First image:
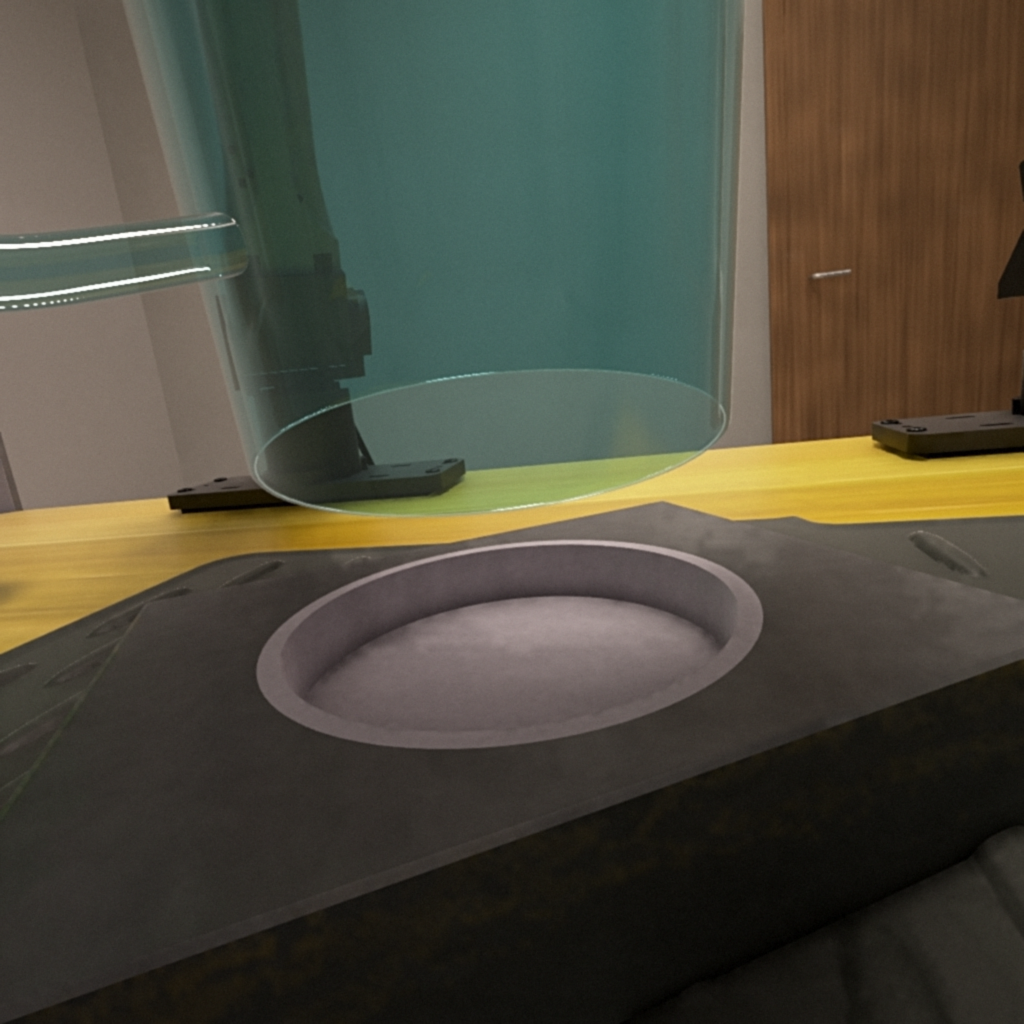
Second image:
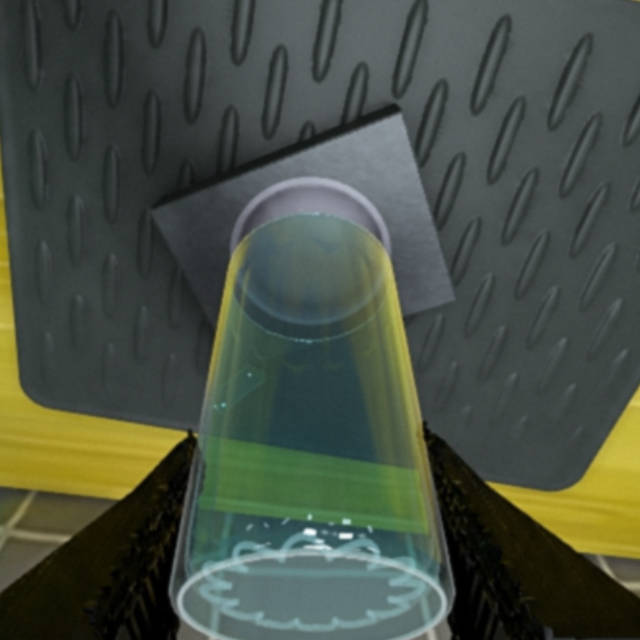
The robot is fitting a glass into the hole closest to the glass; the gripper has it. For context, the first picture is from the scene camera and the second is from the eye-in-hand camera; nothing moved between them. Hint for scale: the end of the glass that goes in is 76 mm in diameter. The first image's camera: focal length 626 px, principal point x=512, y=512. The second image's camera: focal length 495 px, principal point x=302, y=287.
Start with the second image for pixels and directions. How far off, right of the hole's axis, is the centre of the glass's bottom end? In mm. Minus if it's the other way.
0.6

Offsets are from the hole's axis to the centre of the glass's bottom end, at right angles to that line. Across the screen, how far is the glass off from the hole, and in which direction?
0.6 mm to the right

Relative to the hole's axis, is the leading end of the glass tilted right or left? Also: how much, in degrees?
left, 2 degrees

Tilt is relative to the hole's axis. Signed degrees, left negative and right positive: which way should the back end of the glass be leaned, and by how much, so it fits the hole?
-2°

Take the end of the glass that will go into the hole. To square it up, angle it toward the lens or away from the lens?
Away from the lens
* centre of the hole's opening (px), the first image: x=507, y=607
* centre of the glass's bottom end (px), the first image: x=489, y=421
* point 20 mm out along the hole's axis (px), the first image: x=494, y=497
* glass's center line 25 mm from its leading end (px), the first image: x=471, y=260
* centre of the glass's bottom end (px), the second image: x=310, y=283
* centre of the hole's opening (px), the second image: x=310, y=256
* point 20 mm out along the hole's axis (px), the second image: x=309, y=272
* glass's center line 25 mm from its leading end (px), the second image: x=310, y=319
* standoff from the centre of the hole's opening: 32.7 mm
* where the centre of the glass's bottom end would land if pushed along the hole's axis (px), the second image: x=311, y=255
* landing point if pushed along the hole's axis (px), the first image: x=511, y=605

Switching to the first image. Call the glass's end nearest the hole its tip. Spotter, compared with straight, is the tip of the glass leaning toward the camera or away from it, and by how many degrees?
Away from the camera, 12°

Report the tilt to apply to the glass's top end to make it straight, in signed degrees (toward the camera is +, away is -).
-12°
